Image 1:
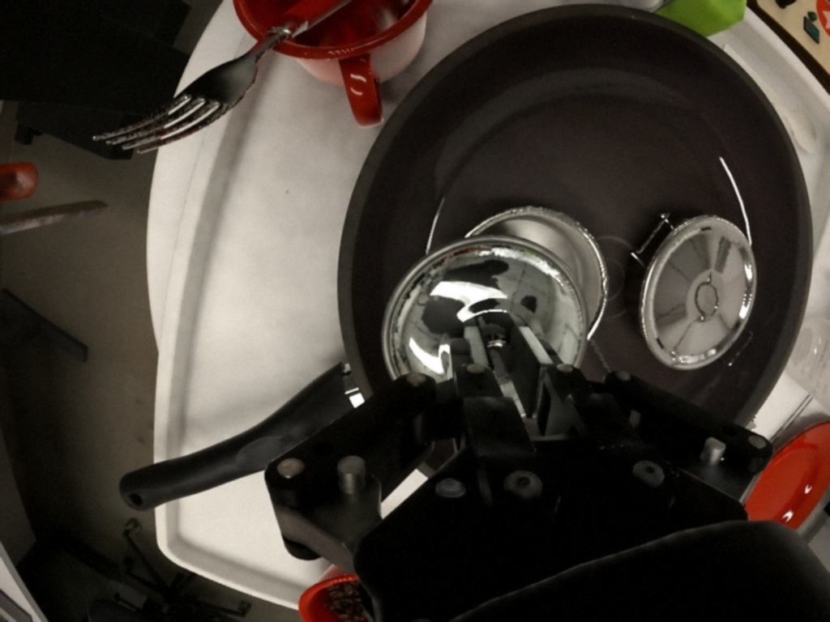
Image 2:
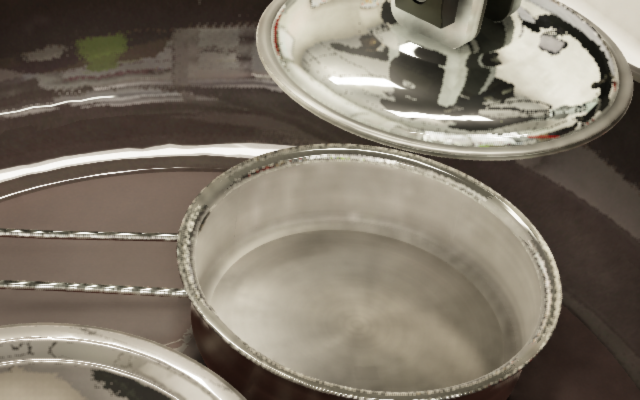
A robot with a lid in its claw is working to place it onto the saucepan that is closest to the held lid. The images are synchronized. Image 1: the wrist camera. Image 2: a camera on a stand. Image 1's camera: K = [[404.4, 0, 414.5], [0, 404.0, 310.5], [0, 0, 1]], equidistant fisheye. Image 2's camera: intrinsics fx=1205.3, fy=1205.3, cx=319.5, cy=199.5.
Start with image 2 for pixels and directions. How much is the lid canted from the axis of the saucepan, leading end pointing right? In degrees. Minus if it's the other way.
2
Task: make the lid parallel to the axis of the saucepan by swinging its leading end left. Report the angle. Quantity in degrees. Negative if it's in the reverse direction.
2
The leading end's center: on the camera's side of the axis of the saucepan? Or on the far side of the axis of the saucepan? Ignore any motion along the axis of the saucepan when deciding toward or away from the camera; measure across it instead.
Far side
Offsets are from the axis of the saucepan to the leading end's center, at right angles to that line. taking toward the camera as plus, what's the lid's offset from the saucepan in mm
-30.0 mm
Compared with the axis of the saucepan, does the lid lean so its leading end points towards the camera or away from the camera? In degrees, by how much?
Towards, 1°
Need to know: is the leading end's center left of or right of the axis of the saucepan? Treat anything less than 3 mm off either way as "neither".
Right
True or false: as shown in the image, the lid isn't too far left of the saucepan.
True
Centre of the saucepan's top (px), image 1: [529, 296]
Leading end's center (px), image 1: [488, 338]
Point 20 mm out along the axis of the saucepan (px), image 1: [539, 307]
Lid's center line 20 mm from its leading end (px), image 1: [496, 359]
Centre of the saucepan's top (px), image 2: [371, 256]
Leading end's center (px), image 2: [443, 57]
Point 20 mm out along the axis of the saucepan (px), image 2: [383, 194]
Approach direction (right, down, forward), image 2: [-0.12, 0.78, 0.61]
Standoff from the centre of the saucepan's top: 43.7 mm
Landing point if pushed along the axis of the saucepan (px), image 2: [413, 193]
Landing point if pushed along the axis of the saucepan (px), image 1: [474, 308]
